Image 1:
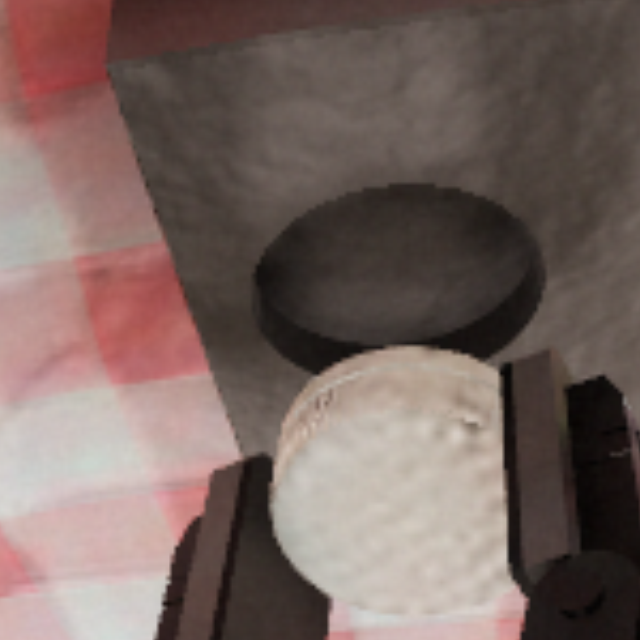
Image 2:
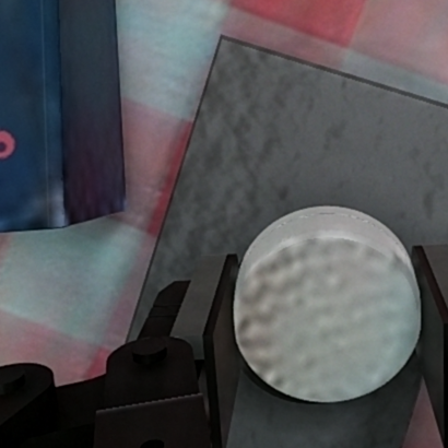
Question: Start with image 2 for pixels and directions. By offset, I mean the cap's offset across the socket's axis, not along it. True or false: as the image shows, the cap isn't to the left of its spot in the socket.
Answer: True

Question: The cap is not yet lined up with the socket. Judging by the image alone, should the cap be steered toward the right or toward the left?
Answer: Toward the left

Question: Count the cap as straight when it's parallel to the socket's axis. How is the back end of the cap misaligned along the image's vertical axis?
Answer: Tilted down

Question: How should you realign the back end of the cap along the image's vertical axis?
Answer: Tilt it up

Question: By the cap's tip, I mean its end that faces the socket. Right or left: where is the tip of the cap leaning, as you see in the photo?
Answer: left

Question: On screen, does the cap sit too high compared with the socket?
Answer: Yes

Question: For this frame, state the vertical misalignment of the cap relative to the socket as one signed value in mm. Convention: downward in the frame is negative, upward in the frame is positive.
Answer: +9.0 mm
